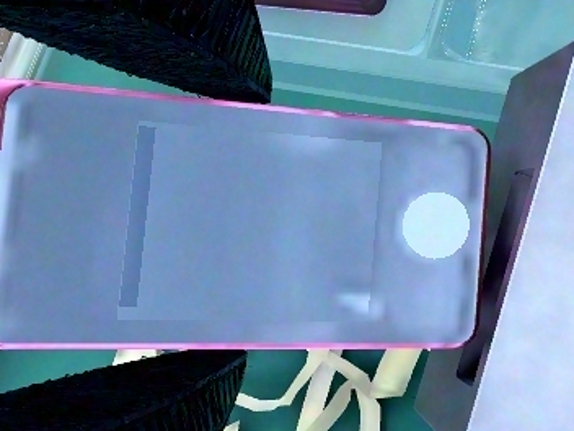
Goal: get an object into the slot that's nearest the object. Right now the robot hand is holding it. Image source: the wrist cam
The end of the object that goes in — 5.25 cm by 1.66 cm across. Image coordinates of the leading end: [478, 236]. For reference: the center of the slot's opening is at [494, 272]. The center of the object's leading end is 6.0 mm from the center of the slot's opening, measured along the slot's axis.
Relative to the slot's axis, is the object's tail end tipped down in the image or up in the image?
Down
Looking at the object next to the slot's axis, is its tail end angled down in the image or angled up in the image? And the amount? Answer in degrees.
Down, 13.0°
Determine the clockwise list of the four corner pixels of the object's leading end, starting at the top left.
[477, 141], [494, 135], [480, 341], [463, 332]
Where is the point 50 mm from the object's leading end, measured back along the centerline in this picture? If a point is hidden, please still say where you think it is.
[257, 225]
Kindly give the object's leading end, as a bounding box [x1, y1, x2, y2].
[463, 135, 494, 341]
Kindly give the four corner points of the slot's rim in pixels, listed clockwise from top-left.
[514, 171], [535, 166], [471, 388], [455, 376]
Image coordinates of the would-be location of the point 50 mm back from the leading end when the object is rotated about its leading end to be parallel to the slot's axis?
[268, 175]
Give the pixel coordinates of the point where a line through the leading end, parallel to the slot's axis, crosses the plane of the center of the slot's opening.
[501, 243]
